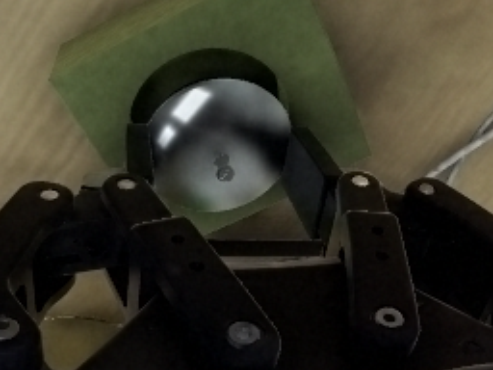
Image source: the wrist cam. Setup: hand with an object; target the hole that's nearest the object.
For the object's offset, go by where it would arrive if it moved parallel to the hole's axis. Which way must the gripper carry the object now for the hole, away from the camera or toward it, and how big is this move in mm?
Toward the camera, 5 mm.
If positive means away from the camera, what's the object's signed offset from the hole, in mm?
+5 mm
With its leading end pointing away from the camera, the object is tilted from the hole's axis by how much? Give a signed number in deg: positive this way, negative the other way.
1
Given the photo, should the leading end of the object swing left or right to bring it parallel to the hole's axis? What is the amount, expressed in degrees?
Right, 1 deg
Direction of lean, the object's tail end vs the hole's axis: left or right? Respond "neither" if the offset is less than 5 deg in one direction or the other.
neither
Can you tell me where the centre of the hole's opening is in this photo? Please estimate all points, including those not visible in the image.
[210, 124]
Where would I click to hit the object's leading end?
[214, 138]
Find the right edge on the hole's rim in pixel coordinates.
[287, 101]
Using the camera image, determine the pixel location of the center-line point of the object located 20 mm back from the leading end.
[224, 170]
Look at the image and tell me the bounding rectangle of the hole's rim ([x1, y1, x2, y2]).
[129, 48, 288, 189]
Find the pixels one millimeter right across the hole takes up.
3.0
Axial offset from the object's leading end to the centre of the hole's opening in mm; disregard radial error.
2 mm
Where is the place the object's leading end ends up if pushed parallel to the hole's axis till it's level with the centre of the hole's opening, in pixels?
[213, 135]
